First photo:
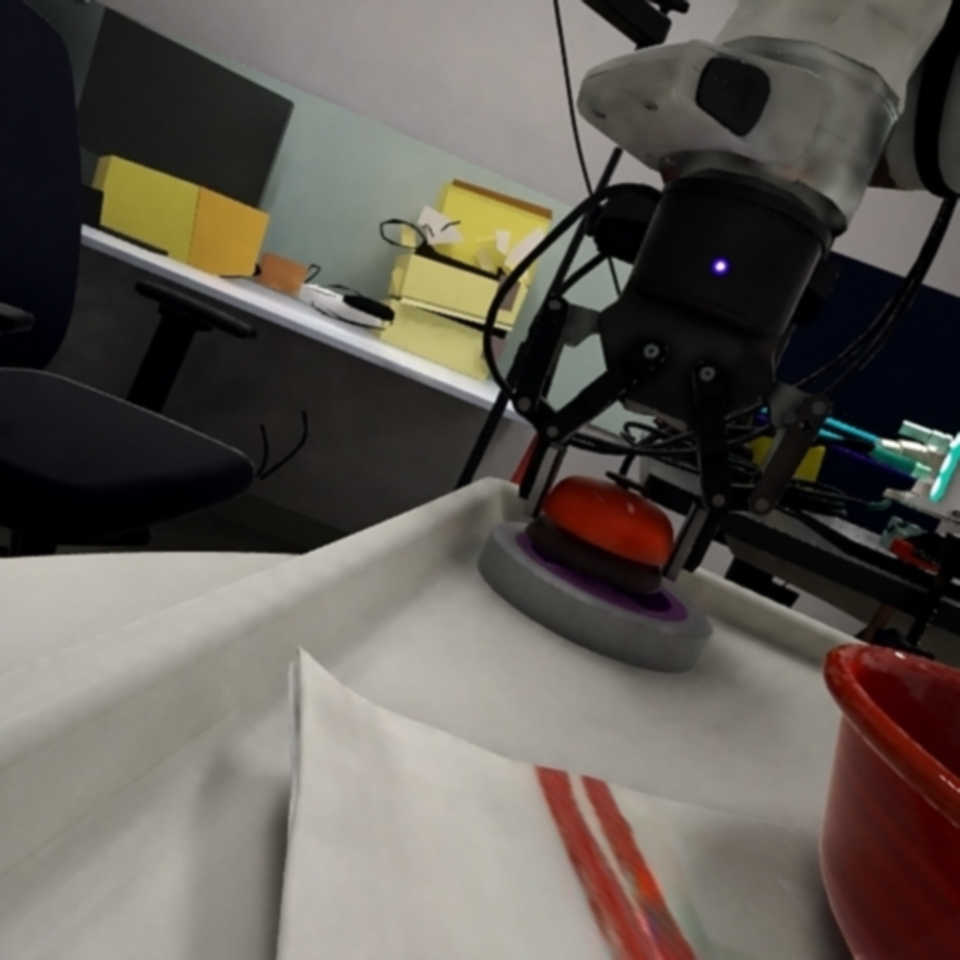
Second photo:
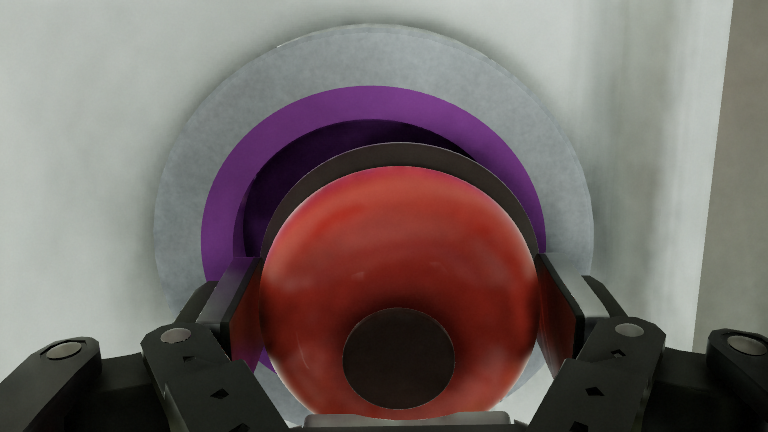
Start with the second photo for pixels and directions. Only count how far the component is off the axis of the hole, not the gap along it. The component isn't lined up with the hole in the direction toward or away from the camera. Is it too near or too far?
Too far
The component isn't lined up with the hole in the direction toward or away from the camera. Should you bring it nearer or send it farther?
Nearer
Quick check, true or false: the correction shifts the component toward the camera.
True
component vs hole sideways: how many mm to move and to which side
7.0 mm, left
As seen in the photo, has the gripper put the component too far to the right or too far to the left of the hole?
It has put it too far to the right.
